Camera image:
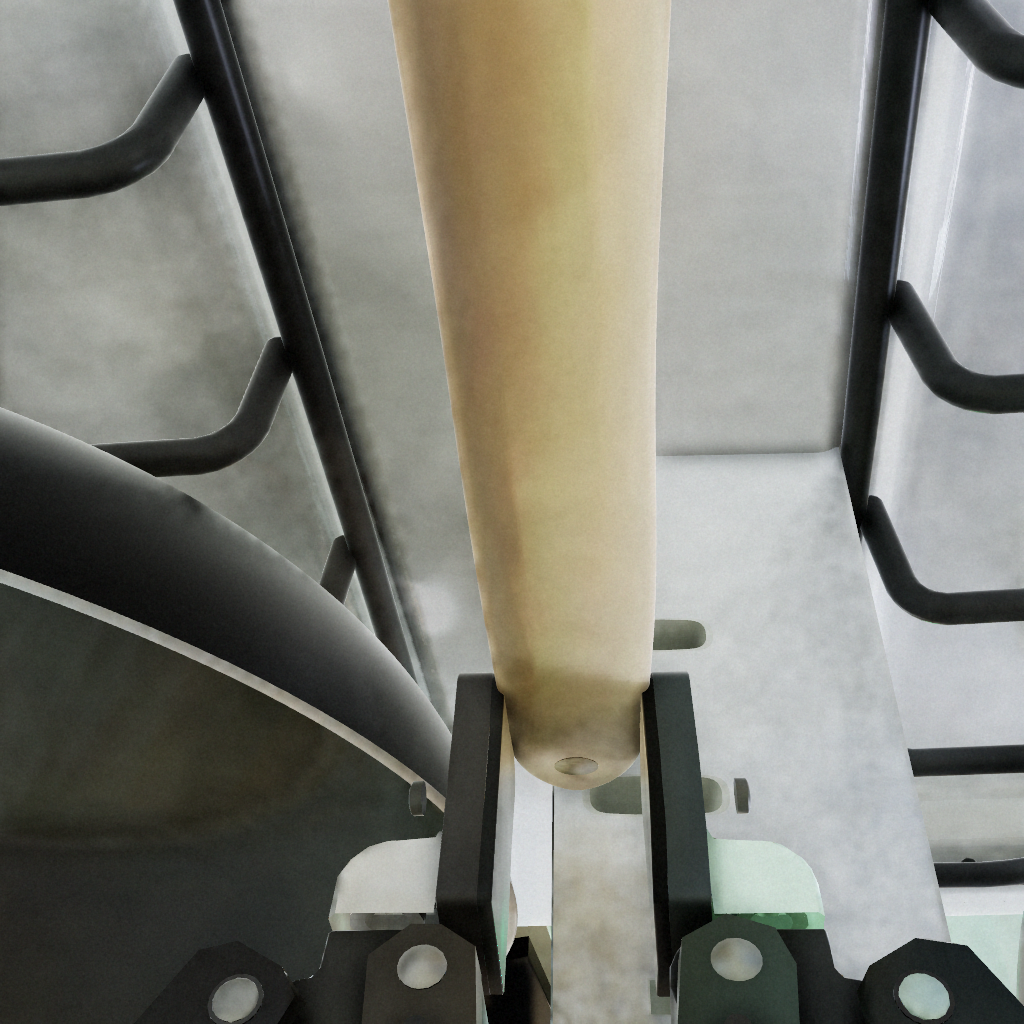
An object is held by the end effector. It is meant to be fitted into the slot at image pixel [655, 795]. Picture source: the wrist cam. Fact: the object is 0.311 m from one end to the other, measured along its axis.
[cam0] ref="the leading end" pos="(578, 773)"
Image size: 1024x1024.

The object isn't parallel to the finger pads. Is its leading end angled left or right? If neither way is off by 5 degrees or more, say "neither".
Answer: neither

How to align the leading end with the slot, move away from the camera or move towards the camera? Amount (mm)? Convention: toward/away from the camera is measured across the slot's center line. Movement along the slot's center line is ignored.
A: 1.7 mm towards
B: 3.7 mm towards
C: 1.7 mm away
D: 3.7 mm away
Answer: D

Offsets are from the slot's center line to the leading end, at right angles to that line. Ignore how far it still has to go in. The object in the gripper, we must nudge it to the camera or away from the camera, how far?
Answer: Away from the camera, 3.7 mm.

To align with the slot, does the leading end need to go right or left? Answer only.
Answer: Right

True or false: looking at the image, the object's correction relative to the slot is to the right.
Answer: True

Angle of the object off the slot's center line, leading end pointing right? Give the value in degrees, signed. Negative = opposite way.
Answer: 1

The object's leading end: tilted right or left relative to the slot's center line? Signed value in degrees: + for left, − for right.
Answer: -1

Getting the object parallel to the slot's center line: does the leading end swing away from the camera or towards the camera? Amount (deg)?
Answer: Towards, 9 degrees

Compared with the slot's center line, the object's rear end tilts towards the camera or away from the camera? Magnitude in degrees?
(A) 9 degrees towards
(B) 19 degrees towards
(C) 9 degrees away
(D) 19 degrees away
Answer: A
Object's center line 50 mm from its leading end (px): (563, 608)
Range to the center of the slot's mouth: 20.2 cm
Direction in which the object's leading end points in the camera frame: [0.08, 0.57, 0.82]
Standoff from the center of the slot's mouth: 12.1 mm
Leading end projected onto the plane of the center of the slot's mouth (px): (579, 813)
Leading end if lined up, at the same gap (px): (657, 754)
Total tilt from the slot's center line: 9 degrees
